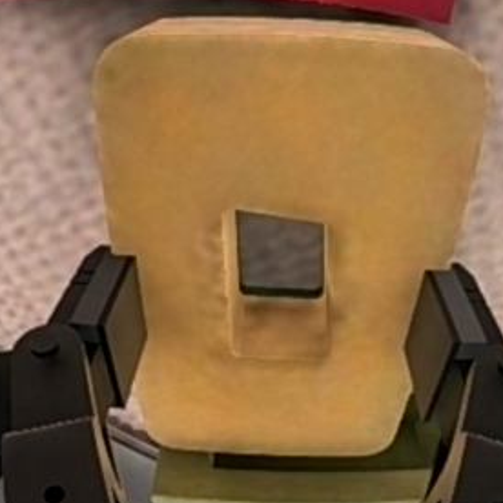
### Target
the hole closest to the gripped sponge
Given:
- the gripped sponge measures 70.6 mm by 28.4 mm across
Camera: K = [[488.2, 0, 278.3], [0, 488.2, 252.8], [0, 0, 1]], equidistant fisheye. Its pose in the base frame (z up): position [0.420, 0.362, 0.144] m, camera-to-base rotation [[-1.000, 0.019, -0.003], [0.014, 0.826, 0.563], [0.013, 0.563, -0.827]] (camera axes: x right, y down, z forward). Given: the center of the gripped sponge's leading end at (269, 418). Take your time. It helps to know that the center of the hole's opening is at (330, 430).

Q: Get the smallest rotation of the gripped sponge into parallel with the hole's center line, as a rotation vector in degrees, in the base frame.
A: [-1, 0, -2]
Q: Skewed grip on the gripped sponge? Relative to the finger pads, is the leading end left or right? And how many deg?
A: 0°
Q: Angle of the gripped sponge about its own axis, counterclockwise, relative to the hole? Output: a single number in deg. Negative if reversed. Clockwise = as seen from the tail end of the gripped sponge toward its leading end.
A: -1
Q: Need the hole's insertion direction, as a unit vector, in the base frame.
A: [0.09, 1.00, 0.00]
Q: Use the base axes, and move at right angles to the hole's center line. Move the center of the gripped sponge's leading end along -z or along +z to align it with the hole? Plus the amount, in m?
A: +z, 0.003 m
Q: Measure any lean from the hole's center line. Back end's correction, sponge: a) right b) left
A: a
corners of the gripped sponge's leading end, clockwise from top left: (176, 379), (364, 387), (374, 457), (161, 449)
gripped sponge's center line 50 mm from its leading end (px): (276, 292)
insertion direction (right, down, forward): [-0.08, 0.82, 0.56]
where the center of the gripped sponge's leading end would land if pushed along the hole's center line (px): (269, 420)
